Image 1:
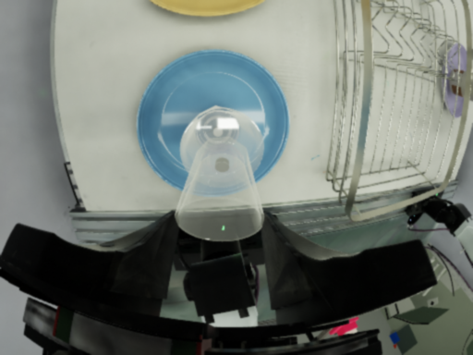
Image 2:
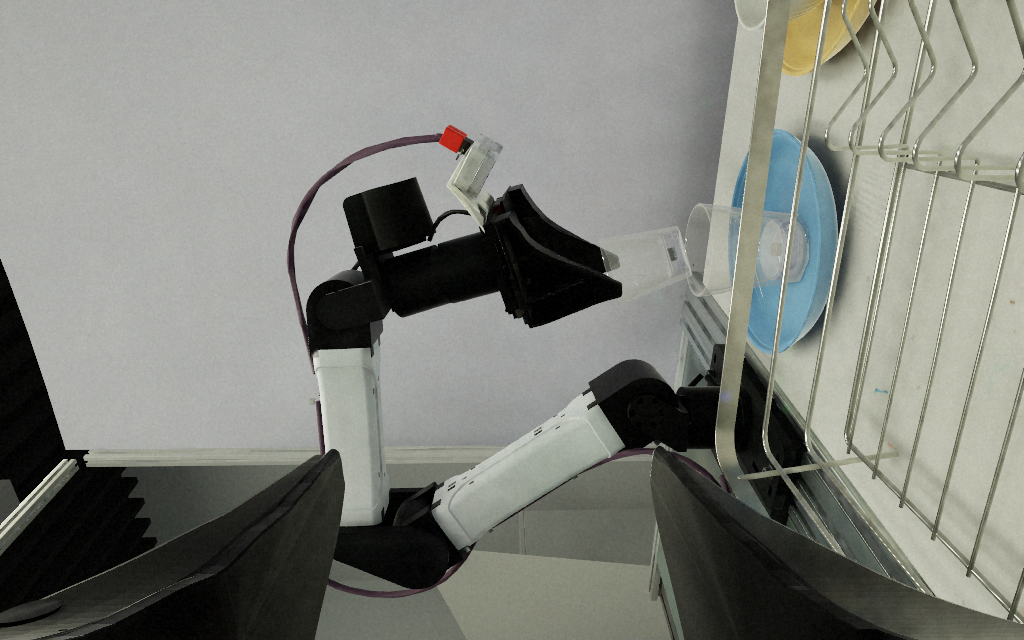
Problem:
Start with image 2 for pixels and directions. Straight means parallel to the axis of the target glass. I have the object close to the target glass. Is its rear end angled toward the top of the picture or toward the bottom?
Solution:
Bottom
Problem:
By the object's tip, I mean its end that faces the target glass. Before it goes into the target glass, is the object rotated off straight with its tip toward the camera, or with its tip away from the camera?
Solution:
It's rotated with its tip toward the camera.
